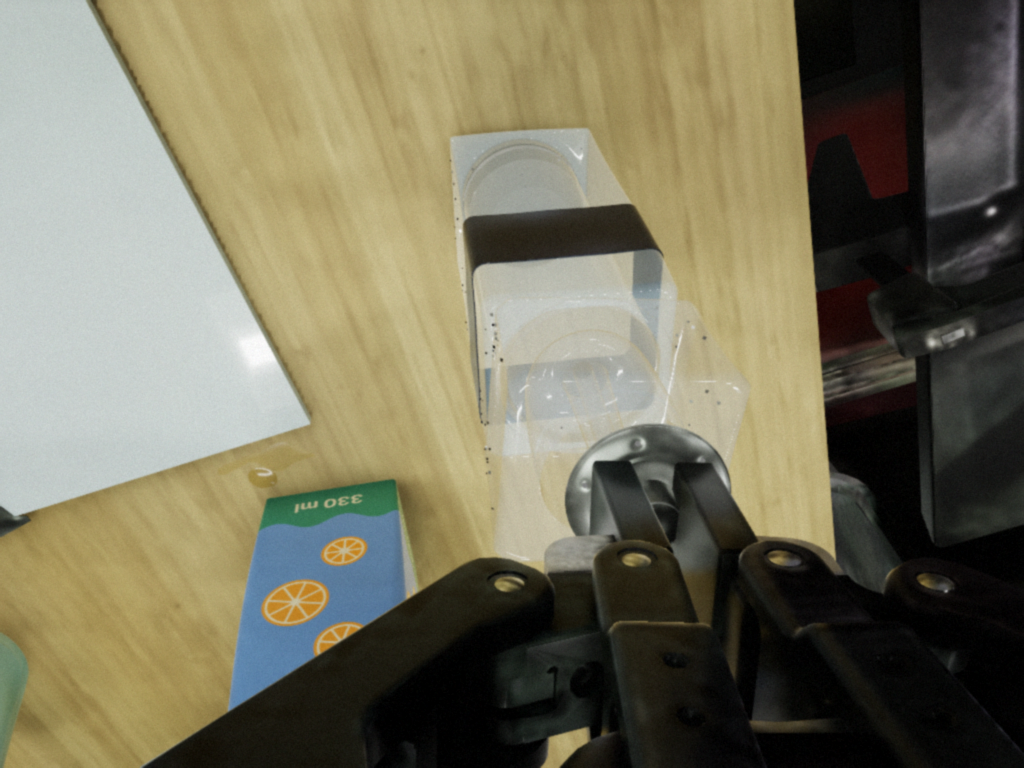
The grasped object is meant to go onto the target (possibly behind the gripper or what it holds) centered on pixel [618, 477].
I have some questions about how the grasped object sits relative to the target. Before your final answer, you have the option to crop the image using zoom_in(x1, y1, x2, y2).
zoom_in(390, 230, 880, 720)
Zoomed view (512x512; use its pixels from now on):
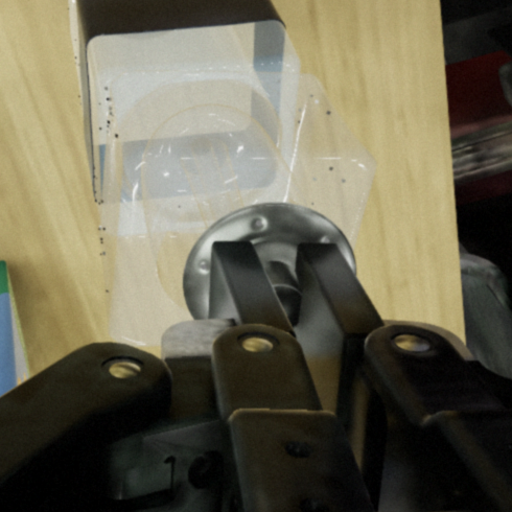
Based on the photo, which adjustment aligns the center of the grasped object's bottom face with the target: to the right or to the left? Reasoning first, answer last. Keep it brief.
Leading end at [269, 279], target at [238, 258]
Gap along the axis ≈ 7.0 mm
Pushed straight on, it lands at [260, 255]
Its miss has a component of 21.2 px to the right
Scale that way ≈ 5.32 px/mm
Offset = 21.2 / 5.32 = 4.0 mm
Answer: left
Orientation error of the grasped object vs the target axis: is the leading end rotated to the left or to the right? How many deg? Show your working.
Leading end at [269, 279]
10 mm back along its center line: [278, 309]
If it were straight, that would be at [282, 316]
The difference has a component of 2.1 px to the left
At about 5.8 px/mm, that's 2.1 / 5.8 = 0.4 mm
Its back end leans asin(0.4 / 10) = 2° that way, so its leading end points to the right
Answer: right, 2°
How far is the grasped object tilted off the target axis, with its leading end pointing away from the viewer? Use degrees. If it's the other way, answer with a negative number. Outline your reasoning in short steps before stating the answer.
Leading end at [269, 279]
10 mm back along its center line: [278, 309]
If it were straight, that would be at [282, 316]
The difference has a component of 7.5 px toward the viewer
At about 4.16 px/mm, that's 7.5 / 4.16 = 1.8 mm
Its back end leans asin(1.8 / 10) = 10° that way, so its leading end points away from the viewer
Answer: 10
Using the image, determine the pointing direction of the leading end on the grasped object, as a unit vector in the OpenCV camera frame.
[-0.02, -0.41, 0.91]
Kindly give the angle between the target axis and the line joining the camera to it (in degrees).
41°
